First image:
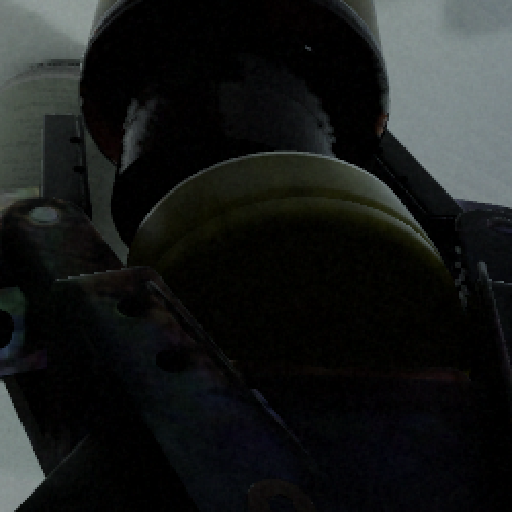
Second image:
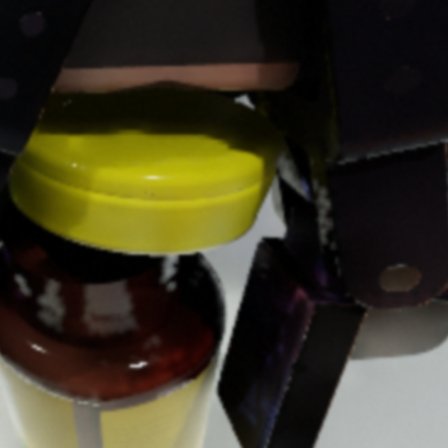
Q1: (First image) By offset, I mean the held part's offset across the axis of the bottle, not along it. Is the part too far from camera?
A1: Yes
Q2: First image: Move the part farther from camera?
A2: No
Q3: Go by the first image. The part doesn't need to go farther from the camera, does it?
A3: No, it doesn't.
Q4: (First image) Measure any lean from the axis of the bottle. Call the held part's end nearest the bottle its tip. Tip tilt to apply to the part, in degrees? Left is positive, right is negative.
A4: -12°
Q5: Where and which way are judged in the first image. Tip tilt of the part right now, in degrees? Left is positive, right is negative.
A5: +12°
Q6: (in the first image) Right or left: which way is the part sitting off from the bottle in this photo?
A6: right
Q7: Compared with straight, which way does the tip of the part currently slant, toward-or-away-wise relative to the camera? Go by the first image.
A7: Away from the camera
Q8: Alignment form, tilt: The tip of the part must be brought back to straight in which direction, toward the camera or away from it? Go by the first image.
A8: The tip must be brought back 12° toward the camera.
